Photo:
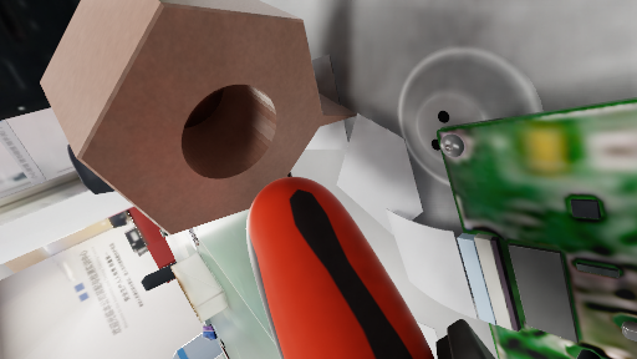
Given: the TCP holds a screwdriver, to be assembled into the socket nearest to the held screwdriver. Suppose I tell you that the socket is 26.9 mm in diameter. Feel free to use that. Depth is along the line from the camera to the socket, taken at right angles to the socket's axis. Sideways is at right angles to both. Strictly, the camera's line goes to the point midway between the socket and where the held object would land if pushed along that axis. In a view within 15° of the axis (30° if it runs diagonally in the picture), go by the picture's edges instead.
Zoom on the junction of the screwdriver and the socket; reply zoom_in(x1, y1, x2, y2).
zoom_in(100, 9, 450, 359)
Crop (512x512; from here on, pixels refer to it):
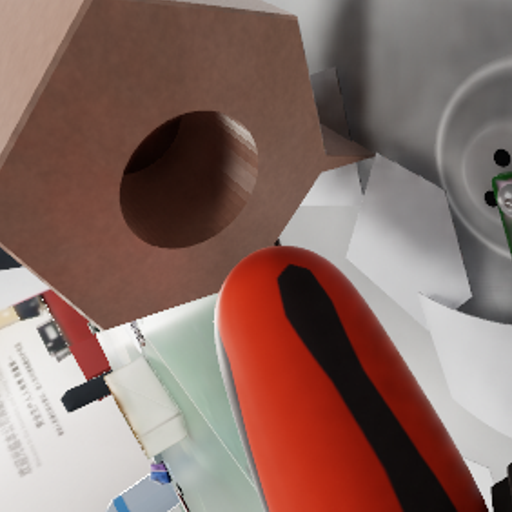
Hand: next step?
Swing the screwdriver's back end 17 degrees toward the top of the picture, pivoting on its leading end. Shift the screwdriver 2 mm toward the top of the picture and 11 mm nearer to the camera. Then slide it straight in.
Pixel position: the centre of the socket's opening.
(195,184)
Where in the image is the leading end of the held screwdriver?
(263,267)
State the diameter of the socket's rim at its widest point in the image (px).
154
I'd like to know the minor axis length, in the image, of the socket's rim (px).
120
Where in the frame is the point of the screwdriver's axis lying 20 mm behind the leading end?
(307,362)
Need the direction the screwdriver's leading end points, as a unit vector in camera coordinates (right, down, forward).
[-0.41, -0.71, 0.56]
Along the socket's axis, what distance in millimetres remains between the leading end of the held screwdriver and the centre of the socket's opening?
15 mm
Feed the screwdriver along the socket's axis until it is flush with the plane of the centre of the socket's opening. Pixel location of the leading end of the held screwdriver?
(218,224)
